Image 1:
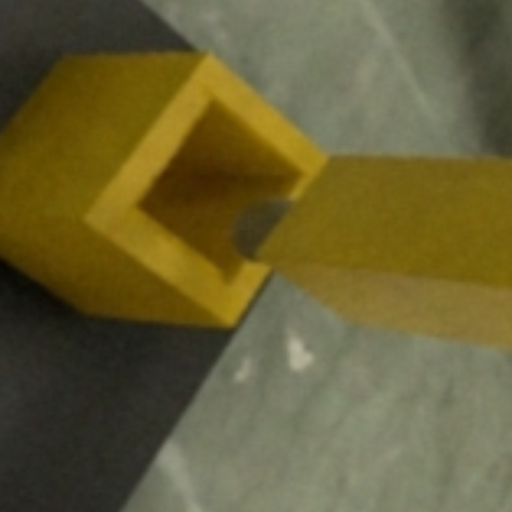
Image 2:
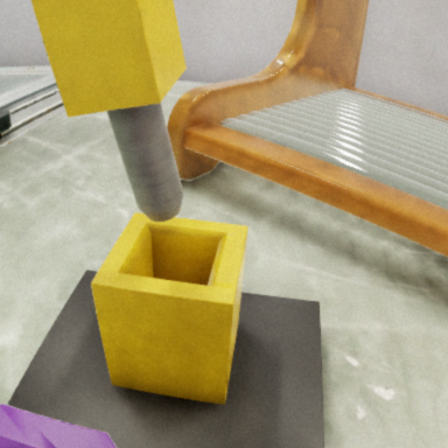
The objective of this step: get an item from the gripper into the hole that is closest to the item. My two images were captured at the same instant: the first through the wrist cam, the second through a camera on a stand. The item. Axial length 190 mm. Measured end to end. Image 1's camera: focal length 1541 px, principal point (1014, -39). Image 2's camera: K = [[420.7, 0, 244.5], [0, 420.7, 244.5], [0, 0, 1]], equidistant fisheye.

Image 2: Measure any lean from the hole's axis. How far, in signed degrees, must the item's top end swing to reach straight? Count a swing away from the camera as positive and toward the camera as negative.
+4.9°
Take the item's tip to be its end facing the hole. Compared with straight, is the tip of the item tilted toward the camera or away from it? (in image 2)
The tip is tilted 4.9° away from the camera.
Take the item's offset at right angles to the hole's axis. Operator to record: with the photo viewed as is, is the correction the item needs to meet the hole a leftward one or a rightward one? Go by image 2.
Rightward
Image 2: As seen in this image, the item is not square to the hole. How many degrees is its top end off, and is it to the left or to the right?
13.1 degrees, to the left
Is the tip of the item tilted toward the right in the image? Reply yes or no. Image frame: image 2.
yes
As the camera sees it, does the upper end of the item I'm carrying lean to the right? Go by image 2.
No
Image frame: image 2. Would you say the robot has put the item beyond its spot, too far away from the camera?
No
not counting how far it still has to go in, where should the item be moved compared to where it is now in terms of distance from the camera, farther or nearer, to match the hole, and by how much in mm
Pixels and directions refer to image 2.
farther, 5 mm
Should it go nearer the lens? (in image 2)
No
